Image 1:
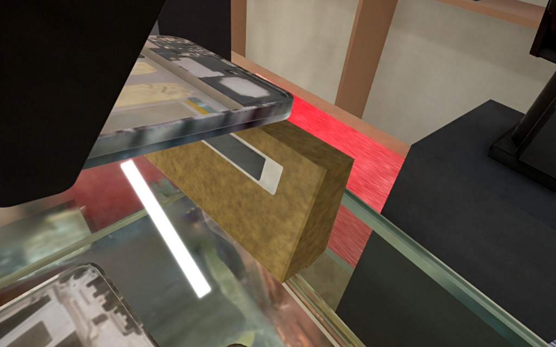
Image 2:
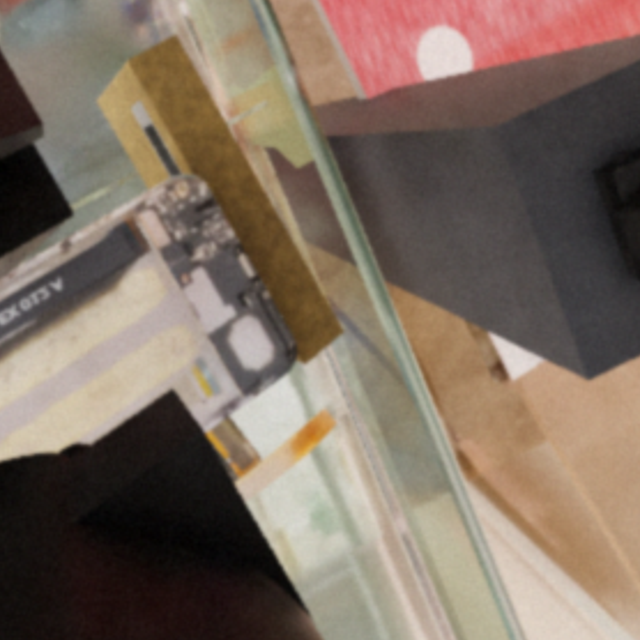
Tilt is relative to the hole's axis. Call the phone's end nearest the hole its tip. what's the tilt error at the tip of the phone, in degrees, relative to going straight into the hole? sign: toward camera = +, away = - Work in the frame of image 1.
+2.7°
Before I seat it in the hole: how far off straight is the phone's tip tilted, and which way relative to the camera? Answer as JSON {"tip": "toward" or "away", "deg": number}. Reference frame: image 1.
{"tip": "toward", "deg": 2.7}
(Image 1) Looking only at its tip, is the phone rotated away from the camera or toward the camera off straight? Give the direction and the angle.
Toward the camera, 2.7°
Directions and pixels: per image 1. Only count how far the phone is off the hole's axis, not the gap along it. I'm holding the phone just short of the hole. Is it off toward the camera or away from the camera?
It's off toward the camera.
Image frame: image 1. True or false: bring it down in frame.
True
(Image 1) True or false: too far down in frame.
False
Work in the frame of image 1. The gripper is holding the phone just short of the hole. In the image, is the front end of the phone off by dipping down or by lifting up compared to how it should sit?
up
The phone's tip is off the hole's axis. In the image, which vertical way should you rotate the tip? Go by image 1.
Down
